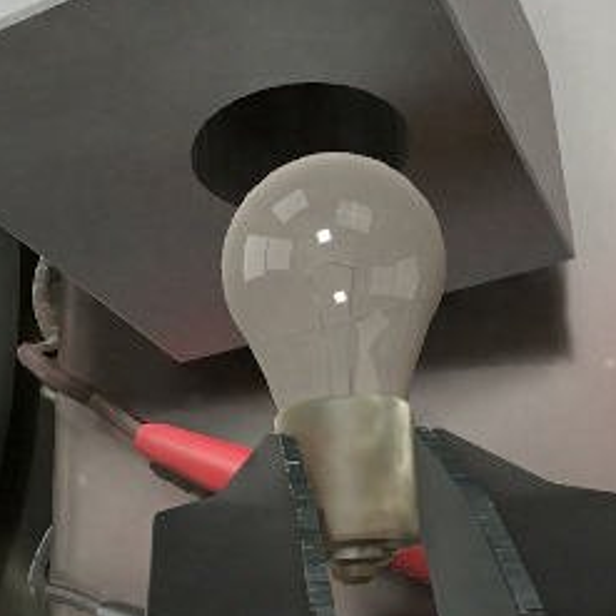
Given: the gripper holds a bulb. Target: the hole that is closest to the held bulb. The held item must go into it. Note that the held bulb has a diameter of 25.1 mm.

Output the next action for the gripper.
Swing the bulb's back end 10° towards the camera, pivoting on its leading end. Shift the bulb 3 mm left and 2 mm away from the camera. Then push it straight in.
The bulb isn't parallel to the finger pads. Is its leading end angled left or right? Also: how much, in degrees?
Left, 1°
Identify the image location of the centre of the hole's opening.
(299, 154)
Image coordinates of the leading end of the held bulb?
(325, 163)
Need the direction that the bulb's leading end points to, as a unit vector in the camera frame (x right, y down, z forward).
[-0.05, -0.98, 0.18]
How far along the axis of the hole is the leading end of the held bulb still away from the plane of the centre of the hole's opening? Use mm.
3 mm
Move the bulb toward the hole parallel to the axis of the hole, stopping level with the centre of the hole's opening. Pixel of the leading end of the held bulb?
(323, 140)
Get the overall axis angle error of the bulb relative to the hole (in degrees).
10°
